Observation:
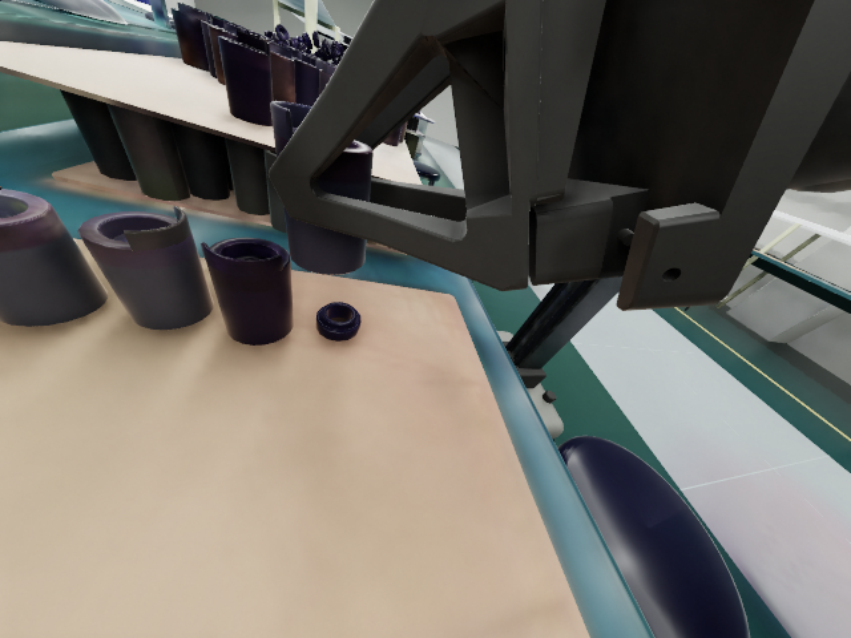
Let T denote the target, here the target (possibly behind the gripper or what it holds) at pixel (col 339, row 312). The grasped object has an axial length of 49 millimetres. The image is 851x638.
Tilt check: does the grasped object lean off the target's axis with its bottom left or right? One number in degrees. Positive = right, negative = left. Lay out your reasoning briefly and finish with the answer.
Bottom at (329, 256)
30 mm back along its center line: (327, 182)
If it were straight, that would be at (334, 184)
The difference has a component of 6.8 px left
At about 3.04 px/mm, that's 6.8 / 3.04 = 2.2 mm
Its back end leans asin(2.2 / 30) = 4° that way, so its bottom points right
Answer: 4
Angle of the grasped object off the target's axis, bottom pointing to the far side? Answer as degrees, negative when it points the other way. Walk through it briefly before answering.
Bottom at (329, 256)
30 mm back along its center line: (327, 182)
If it were straight, that would be at (334, 184)
The difference has a component of 1.0 px to the far side
At about 0.91 px/mm, that's 1.0 / 0.91 = 1.1 mm
Its back end leans asin(1.1 / 30) = 2° that way, so its bottom points to the near side
Answer: -2
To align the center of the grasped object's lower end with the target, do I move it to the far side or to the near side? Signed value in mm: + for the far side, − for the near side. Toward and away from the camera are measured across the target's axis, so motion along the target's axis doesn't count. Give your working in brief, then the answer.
Bottom at (329, 256), target at (339, 312)
Gap along the axis ≈ 41.0 mm
Pushed straight on, it lands at (325, 322)
Its miss has a component of 10.9 px to the near side
Scale that way ≈ 1.24 px/mm
Offset = 10.9 / 1.24 = 8.8 mm
Answer: 8.8
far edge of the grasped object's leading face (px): (331, 241)
